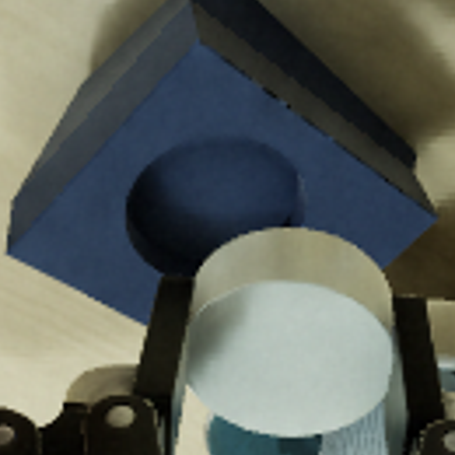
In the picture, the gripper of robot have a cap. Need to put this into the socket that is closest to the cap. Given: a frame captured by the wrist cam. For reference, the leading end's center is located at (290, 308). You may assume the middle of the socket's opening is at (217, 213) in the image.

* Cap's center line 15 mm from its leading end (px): (288, 358)
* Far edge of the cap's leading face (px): (305, 379)
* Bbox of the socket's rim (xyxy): [125, 135, 306, 283]
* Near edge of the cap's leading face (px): (274, 227)
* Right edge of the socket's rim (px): (305, 192)
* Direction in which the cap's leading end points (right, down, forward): [0.04, -0.54, 0.84]
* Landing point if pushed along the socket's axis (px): (264, 211)
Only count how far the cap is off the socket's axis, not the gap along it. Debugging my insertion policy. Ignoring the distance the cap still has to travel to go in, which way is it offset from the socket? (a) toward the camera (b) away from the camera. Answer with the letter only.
b
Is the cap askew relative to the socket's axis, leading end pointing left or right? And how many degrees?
Right, 13 degrees
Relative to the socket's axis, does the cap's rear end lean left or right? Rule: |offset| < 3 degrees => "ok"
Left
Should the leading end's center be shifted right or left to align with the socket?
Left
